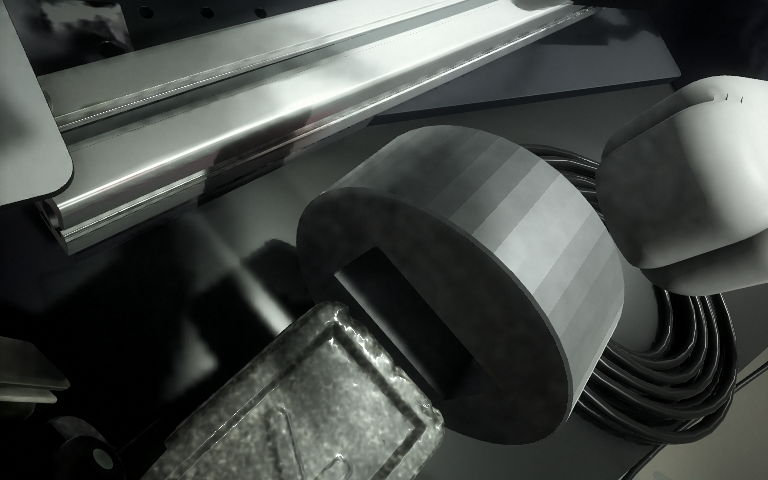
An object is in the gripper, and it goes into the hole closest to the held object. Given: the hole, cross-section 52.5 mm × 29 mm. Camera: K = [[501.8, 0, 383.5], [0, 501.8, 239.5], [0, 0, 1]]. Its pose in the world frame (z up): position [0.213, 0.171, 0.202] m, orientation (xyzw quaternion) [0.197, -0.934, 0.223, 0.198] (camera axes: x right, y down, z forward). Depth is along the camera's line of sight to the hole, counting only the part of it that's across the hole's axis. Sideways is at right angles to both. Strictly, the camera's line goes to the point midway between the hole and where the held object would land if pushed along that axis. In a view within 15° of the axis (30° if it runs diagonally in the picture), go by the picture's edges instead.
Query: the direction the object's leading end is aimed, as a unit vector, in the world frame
[-0.41, -0.90, 0.10]
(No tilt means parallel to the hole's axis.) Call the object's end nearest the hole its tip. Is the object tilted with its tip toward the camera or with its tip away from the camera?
It's tilted 6° with its tip toward the camera.
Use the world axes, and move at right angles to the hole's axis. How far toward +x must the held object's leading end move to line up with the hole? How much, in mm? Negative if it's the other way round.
1.6
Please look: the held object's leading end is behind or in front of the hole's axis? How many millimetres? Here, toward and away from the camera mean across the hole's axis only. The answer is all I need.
Behind, 12.3 mm
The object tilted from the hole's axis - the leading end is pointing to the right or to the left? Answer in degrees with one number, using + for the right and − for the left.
1
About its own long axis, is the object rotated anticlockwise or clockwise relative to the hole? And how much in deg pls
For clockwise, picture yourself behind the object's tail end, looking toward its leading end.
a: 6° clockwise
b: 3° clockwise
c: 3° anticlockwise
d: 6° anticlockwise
c
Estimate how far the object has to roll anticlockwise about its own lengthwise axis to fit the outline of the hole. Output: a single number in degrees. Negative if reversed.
-3
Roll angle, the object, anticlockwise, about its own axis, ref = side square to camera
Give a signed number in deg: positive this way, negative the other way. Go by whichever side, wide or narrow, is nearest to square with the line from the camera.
-10
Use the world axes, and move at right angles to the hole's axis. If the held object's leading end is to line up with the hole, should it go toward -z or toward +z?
+z
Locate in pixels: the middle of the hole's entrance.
(412, 328)
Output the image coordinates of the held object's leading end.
(379, 359)
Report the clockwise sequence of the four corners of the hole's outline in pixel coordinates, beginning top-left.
(333, 274), (374, 242), (503, 391), (443, 400)
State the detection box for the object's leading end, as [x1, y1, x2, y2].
[318, 294, 450, 414]
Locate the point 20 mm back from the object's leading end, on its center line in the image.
(332, 410)
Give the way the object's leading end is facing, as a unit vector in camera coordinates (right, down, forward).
[0.65, -0.59, 0.48]
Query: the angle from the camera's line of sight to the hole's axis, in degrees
60°
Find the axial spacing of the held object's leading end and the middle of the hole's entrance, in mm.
8.4 mm
